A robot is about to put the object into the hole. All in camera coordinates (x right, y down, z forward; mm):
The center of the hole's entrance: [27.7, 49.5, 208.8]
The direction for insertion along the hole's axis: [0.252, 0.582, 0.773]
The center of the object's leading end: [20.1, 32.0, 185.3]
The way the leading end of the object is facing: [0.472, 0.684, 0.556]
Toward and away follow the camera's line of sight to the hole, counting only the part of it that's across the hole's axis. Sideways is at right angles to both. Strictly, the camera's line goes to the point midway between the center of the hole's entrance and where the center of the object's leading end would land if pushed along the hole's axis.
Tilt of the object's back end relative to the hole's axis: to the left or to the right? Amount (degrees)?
Left, 10.3 degrees
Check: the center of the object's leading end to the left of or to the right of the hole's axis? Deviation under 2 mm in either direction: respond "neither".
neither
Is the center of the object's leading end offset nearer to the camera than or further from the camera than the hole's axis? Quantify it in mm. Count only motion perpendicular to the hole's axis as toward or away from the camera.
Nearer, 0.1 mm
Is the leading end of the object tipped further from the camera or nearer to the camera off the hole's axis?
Nearer
